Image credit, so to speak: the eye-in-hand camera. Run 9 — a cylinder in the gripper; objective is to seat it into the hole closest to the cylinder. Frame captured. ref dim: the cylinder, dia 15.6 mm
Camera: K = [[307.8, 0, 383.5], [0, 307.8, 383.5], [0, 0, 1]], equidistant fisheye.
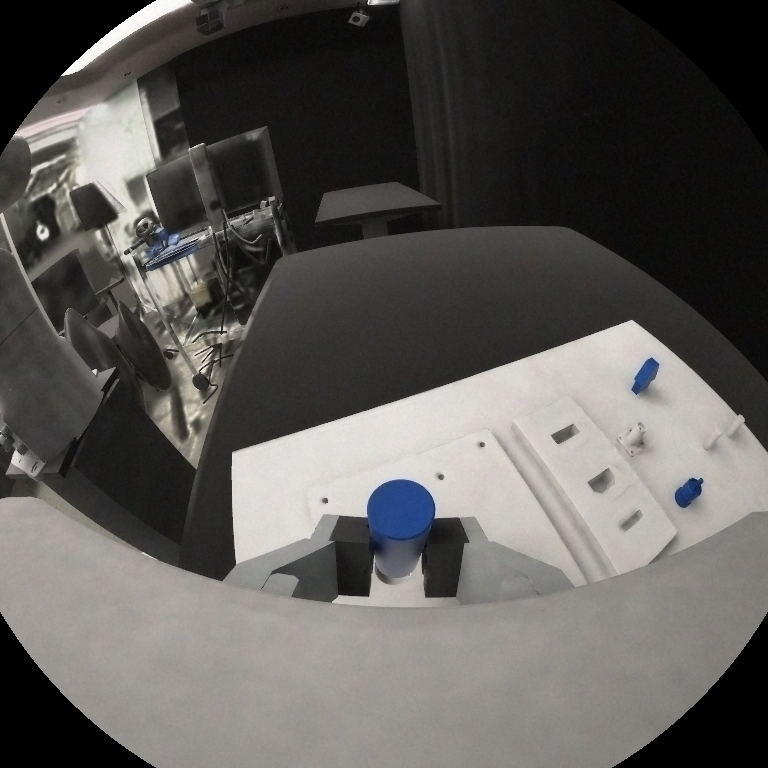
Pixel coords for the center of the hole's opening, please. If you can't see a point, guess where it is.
[393, 567]

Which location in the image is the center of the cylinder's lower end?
[396, 558]

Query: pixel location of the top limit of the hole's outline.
[393, 550]

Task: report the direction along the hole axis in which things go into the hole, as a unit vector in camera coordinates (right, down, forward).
[0.12, 0.72, 0.68]

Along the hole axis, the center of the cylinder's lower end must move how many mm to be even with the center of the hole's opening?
Can't tell exactly when looking along the axis: roughly 22 to 38 mm. A look from the side would settle it.

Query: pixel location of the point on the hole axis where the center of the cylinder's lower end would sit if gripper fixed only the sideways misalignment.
[386, 552]

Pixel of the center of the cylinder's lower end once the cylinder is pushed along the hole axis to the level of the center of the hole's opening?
[401, 572]

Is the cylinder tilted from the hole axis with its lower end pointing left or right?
Left

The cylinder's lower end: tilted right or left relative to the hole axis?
Left

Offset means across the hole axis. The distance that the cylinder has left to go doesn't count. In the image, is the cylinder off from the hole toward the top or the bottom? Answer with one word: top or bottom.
bottom

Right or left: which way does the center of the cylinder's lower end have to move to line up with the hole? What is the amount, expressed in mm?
4 mm left

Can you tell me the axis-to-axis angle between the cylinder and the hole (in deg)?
6
